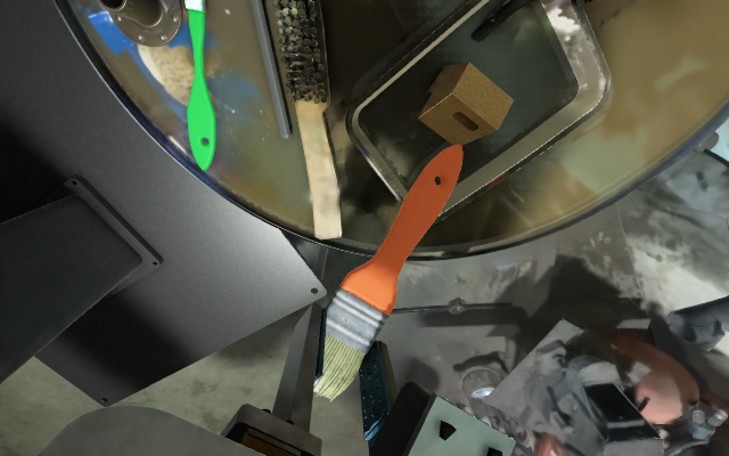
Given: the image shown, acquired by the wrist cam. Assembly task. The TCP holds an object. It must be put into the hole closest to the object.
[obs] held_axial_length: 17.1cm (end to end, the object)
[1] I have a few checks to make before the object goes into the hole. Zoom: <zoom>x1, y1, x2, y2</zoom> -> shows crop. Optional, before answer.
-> <zoom>400, 90, 530, 220</zoom>
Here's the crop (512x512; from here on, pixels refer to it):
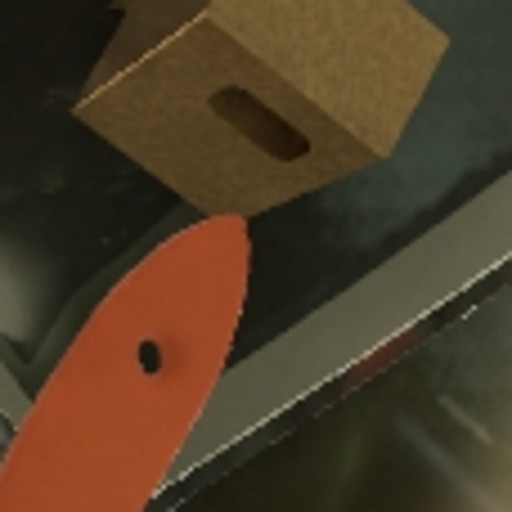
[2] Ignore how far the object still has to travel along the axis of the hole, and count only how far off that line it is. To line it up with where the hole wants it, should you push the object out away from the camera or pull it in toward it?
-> Push out
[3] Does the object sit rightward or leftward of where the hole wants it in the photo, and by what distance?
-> Rightward, 3.6 mm
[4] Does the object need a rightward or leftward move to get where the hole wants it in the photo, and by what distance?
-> Leftward, 3.6 mm
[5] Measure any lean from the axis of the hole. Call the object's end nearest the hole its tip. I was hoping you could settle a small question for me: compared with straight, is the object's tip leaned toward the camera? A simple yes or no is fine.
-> Yes
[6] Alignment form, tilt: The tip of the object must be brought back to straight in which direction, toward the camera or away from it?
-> The tip must be brought back 2° away from the camera.
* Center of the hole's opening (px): [259, 124]
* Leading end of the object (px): [232, 220]
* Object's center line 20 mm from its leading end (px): [168, 325]
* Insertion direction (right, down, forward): [0.49, -0.86, 0.14]
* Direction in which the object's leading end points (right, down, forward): [0.53, -0.84, 0.10]
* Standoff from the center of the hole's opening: 17.9 mm
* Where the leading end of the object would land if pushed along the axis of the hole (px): [283, 128]
